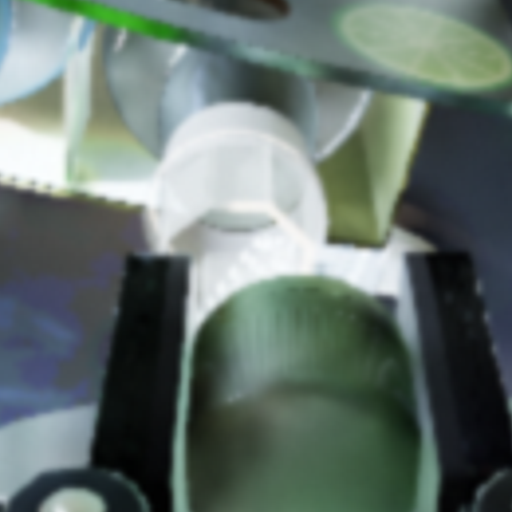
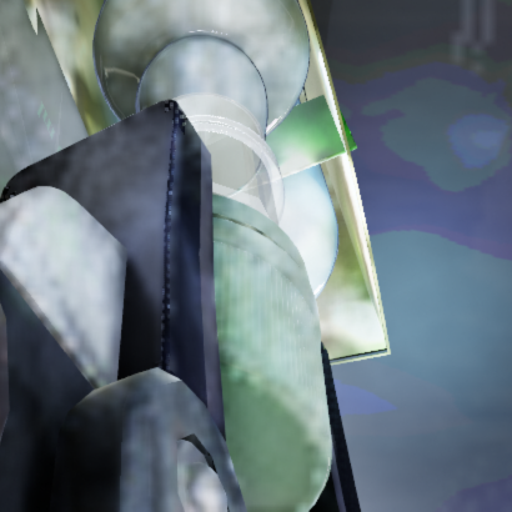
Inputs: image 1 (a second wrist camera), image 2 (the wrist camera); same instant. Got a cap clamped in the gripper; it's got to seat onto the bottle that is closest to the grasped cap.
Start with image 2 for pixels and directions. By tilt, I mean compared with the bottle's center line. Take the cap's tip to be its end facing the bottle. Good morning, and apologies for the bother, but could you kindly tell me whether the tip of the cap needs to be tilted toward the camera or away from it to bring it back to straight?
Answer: Away
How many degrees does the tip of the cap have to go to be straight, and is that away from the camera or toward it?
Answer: 2°, away from the camera
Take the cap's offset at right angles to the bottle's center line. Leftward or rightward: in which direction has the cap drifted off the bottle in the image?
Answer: Leftward
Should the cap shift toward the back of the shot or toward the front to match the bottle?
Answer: Toward the back
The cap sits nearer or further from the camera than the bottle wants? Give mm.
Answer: Nearer, 7.9 mm.
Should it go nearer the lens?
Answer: No
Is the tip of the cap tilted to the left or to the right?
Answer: The tip is tilted to the right.
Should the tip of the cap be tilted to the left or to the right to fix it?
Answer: The tip should be tilted to the left.
